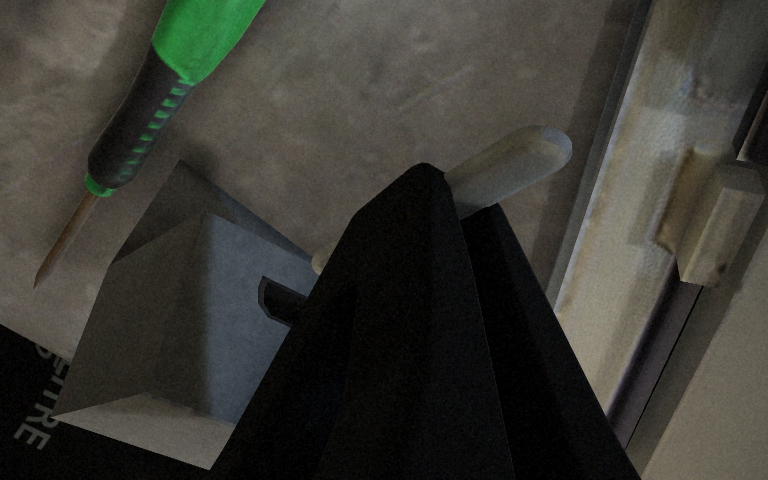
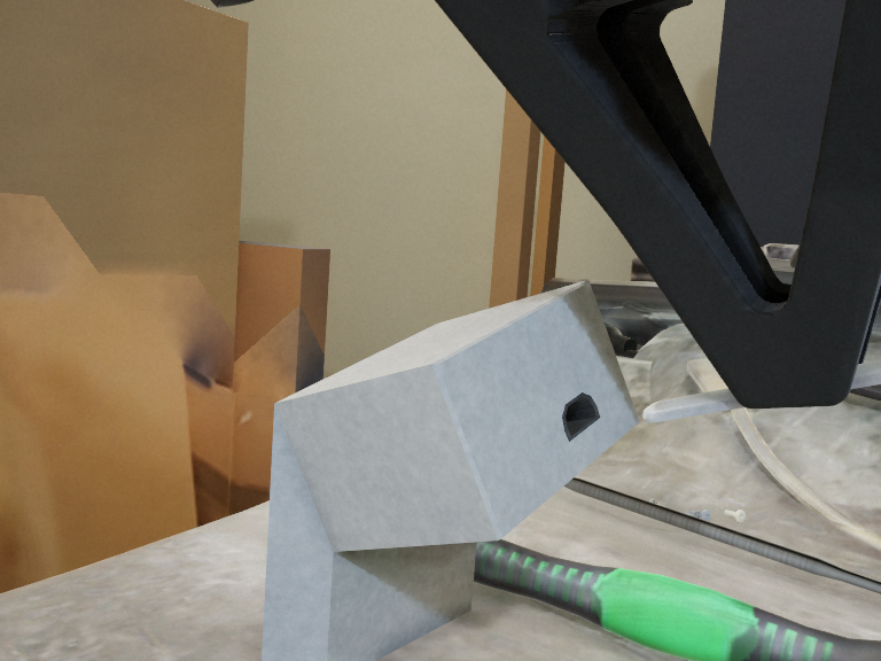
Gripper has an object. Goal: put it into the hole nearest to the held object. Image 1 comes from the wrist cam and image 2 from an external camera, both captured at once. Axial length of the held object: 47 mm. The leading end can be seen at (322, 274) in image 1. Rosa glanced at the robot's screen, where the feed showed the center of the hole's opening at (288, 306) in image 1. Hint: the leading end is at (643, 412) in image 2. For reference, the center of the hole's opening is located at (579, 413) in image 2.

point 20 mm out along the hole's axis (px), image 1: (369, 278)
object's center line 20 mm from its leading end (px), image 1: (402, 229)
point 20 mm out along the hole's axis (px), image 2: (687, 395)
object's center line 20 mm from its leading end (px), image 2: (766, 390)
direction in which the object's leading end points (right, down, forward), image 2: [-0.78, 0.21, 0.58]
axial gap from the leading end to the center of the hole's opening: 11 mm
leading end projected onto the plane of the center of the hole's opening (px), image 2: (588, 421)
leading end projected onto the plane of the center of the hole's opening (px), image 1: (282, 289)
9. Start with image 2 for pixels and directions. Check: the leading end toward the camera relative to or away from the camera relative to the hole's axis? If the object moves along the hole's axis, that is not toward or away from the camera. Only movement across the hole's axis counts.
away
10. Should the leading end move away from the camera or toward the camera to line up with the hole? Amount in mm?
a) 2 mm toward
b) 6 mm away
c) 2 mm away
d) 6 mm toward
a
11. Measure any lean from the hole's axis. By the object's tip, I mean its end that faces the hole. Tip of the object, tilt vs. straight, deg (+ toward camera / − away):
6°
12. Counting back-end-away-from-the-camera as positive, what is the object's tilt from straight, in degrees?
6 degrees
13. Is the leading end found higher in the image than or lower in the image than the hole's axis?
lower
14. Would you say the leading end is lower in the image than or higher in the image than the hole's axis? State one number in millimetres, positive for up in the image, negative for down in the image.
-2
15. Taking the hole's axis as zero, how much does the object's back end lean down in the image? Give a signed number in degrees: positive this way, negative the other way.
-1
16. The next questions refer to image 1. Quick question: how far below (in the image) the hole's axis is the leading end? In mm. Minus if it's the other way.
-3
